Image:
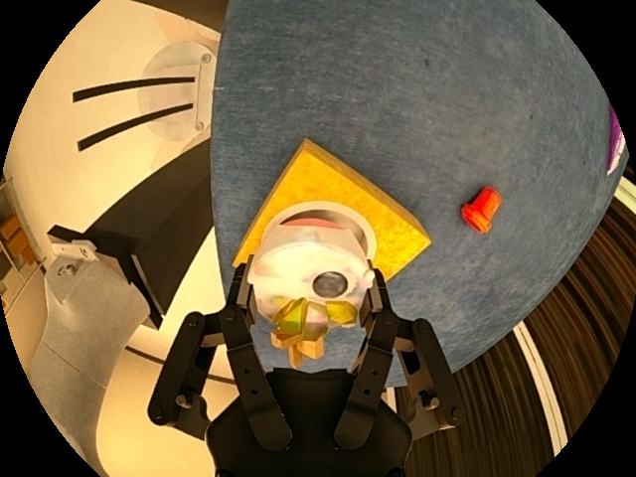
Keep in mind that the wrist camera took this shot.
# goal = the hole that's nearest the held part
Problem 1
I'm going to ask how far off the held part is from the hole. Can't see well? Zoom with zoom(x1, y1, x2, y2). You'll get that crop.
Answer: zoom(220, 160, 410, 350)
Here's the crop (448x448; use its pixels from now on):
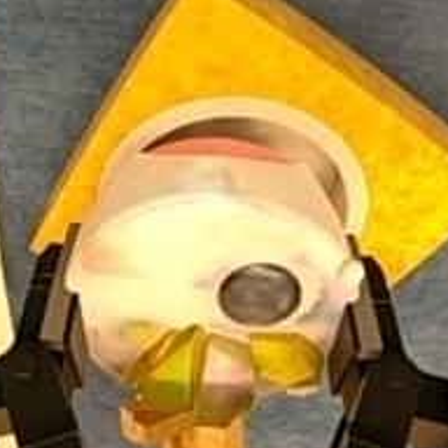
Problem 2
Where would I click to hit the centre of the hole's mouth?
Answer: (232, 218)
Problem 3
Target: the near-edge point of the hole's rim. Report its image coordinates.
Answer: (235, 116)
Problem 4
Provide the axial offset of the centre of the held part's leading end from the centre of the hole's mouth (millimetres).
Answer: 17 mm
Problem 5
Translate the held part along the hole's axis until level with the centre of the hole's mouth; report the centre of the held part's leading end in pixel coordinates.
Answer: (212, 204)
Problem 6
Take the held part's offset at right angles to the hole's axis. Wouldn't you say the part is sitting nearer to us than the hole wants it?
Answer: Yes
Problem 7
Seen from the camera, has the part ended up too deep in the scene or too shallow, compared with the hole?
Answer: Too shallow
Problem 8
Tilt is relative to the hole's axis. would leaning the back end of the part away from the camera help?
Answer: yes
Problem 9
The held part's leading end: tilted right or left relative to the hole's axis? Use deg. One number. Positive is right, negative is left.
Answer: -1
